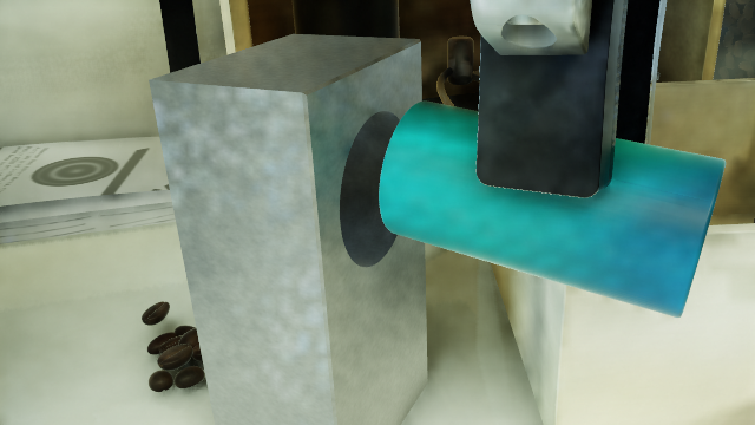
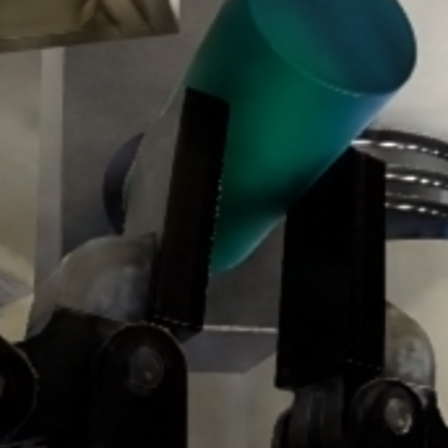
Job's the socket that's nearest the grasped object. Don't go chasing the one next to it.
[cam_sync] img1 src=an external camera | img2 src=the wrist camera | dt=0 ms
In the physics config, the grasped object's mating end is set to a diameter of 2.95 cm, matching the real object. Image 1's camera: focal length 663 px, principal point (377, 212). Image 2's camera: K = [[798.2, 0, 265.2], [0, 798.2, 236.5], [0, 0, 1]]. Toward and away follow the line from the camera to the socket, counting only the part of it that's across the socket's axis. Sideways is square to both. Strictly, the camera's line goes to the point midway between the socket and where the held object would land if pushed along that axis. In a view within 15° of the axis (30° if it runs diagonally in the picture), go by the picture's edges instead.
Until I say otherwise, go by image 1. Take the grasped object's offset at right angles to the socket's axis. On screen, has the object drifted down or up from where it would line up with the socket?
Up

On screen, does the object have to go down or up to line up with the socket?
Down

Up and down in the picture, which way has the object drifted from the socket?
Up

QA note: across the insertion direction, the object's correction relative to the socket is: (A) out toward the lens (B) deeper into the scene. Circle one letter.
B

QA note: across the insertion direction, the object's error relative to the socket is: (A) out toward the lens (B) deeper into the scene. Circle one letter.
A

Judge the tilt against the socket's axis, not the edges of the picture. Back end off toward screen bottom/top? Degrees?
Toward screen bottom, 6°
